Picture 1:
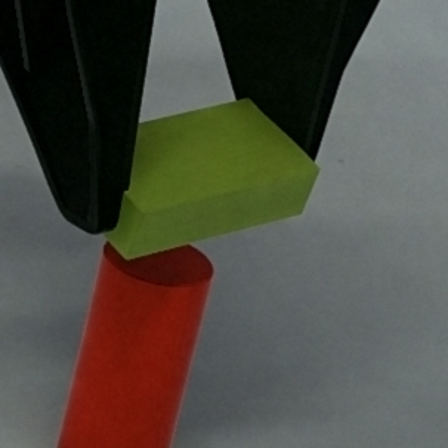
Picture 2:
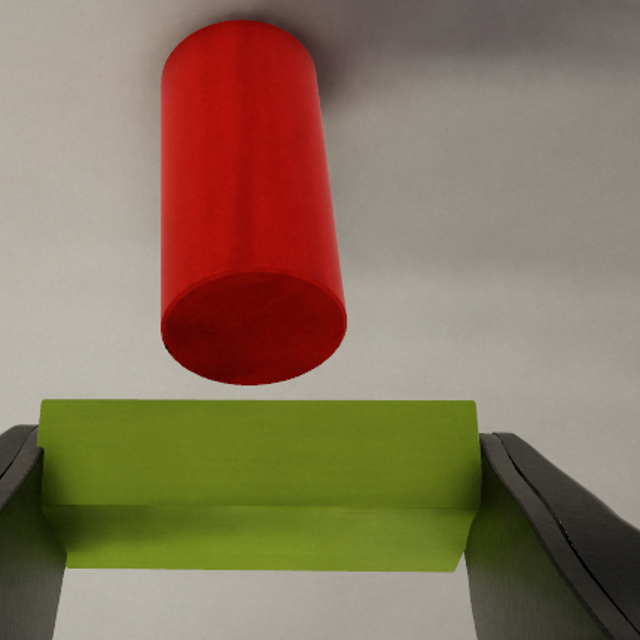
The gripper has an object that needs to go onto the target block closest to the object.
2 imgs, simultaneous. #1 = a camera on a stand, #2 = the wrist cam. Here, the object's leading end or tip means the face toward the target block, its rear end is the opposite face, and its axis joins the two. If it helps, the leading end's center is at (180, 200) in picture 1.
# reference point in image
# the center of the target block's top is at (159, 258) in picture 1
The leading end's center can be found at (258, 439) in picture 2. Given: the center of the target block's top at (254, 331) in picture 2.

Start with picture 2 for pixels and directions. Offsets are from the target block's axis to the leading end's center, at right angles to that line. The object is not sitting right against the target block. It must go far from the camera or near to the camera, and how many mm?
Near to the camera, by 2.4 mm.

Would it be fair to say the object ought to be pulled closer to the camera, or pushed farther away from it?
pulled

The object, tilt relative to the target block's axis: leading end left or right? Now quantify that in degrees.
4° right

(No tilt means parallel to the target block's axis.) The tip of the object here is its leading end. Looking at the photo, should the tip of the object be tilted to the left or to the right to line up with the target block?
To the left.

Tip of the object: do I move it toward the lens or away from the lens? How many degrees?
Away from the lens, 12°

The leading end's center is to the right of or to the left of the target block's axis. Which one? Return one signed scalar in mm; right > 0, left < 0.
-0.3
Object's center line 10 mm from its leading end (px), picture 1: (194, 164)
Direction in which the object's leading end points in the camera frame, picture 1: [-0.32, 0.77, 0.56]
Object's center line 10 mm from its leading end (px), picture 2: (257, 516)
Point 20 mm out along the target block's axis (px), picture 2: (262, 460)
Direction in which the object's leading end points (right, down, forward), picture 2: [0.02, -0.89, 0.46]
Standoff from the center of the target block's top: 15.3 mm
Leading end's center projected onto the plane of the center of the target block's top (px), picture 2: (252, 343)
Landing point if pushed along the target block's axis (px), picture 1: (165, 263)

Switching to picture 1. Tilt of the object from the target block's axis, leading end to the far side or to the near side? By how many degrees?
11° to the far side
